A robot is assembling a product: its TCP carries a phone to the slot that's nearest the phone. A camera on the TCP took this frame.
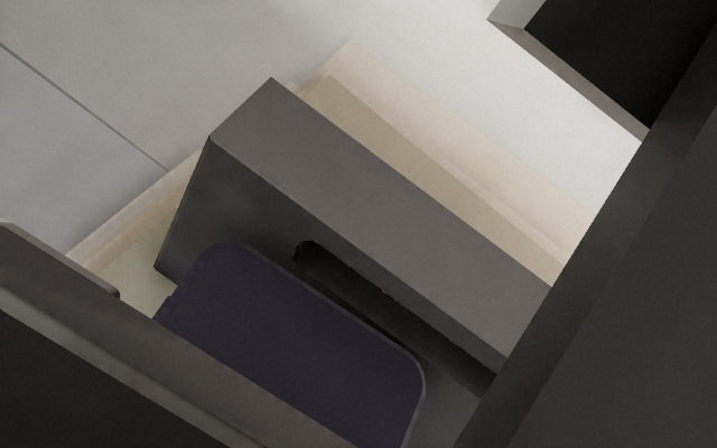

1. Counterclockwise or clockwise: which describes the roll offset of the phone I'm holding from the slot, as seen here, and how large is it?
Clockwise, 4°.
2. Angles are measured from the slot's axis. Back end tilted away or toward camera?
away
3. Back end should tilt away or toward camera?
toward
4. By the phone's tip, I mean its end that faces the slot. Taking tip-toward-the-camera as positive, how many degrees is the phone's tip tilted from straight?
10 degrees
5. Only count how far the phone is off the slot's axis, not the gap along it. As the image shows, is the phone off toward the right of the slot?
No
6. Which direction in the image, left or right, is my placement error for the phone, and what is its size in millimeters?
Left, 22.3 mm
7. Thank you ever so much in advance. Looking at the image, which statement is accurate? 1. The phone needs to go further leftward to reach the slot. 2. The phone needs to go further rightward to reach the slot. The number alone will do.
2
